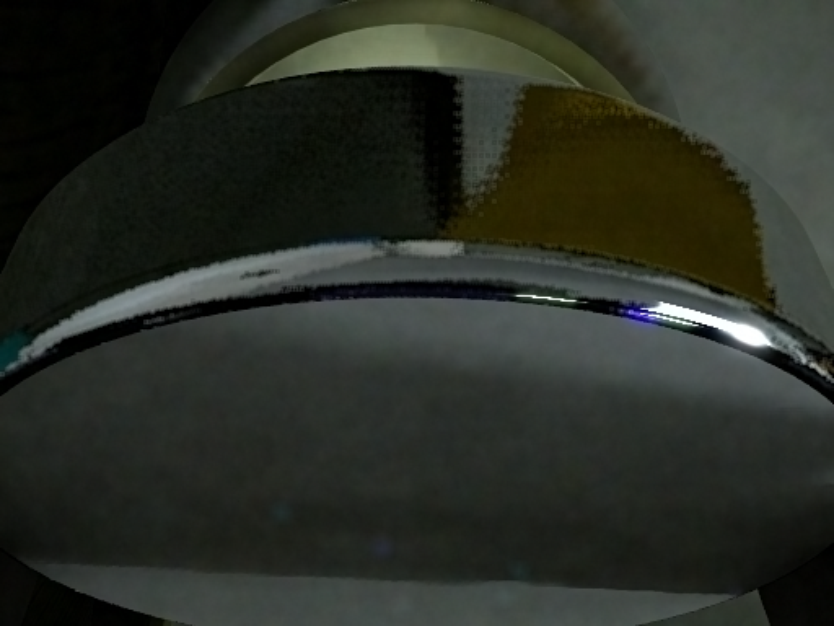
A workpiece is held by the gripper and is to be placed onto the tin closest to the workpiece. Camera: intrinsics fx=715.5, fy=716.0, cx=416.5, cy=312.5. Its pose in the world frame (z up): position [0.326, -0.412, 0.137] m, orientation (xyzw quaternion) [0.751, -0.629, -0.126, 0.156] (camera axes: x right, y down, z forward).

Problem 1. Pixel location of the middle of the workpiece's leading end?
(414, 391)
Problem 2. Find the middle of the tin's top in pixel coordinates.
(414, 294)
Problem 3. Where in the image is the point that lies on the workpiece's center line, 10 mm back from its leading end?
(414, 503)
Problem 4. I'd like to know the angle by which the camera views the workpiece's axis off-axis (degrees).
59
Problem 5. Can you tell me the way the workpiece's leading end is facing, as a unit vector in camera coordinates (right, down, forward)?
[0.00, -0.80, 0.61]
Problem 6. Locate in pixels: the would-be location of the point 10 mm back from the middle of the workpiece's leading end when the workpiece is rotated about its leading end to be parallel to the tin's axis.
(414, 459)
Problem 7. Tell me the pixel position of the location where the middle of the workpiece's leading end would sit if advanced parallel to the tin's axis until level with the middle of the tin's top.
(413, 302)
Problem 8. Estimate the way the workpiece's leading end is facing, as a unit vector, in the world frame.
[0.49, 0.08, -0.87]
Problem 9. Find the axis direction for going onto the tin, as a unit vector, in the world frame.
[0.00, 0.00, -1.00]
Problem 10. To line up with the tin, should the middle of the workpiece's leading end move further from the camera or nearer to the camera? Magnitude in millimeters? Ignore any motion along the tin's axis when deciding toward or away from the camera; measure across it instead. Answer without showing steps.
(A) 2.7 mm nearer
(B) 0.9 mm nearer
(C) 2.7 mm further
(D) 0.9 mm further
B
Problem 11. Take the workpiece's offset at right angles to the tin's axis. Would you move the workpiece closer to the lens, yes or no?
Yes
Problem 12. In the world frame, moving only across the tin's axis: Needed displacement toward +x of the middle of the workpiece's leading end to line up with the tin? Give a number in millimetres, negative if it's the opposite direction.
0.9
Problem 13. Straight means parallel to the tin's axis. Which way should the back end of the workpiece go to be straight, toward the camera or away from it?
Toward the camera, by 30°.
